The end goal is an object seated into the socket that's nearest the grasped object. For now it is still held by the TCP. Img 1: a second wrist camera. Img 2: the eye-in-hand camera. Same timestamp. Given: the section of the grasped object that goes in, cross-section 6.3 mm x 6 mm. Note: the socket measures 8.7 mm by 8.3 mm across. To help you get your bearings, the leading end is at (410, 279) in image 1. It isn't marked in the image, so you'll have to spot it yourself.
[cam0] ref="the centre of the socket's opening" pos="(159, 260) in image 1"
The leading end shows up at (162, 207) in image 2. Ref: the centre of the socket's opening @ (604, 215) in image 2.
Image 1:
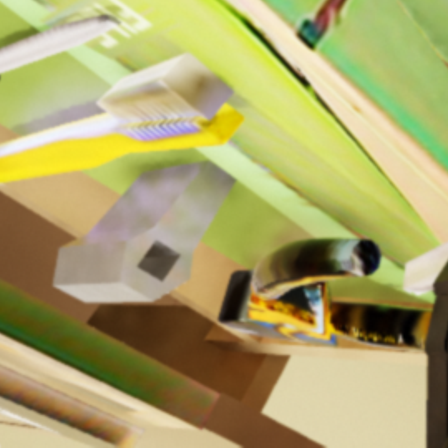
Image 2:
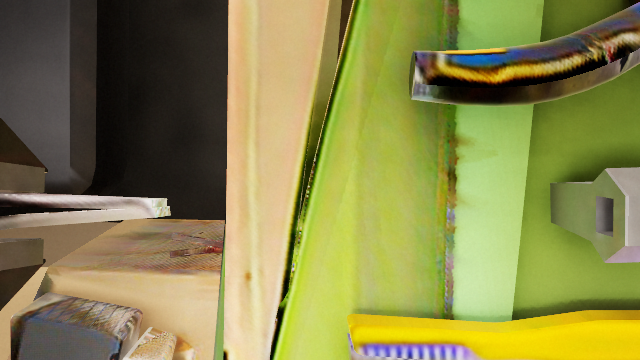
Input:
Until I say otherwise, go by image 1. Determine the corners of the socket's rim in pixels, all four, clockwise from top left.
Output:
(156, 239), (180, 255), (162, 281), (136, 266)
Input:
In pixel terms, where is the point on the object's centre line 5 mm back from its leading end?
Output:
(429, 270)
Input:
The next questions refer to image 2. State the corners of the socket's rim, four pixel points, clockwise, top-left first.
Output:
(596, 195), (613, 198), (613, 237), (595, 231)
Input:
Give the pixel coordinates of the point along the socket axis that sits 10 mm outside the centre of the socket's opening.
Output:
(561, 217)
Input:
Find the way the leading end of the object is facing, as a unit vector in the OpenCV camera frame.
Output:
[0.95, -0.04, -0.31]
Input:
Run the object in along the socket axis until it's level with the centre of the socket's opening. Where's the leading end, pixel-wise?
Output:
(616, 196)
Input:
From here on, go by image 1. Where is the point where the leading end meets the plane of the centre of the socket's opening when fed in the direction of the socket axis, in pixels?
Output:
(161, 287)
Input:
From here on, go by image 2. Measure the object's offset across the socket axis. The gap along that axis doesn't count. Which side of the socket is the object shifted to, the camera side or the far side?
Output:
The camera side, 6 mm.
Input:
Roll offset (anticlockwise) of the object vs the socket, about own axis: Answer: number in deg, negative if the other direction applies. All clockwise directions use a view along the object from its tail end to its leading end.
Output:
3.1
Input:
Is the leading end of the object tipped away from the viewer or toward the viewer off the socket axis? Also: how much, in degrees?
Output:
toward, 20.4°
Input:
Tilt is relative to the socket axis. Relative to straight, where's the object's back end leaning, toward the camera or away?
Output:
It's leaning away from the camera.
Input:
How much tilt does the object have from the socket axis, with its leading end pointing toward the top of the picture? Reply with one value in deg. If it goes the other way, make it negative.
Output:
0.1
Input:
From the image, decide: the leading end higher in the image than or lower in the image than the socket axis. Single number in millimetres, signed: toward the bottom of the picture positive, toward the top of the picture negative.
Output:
-4
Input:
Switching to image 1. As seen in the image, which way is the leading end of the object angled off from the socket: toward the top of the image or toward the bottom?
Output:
bottom
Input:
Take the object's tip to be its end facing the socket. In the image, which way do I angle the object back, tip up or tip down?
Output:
Tip up
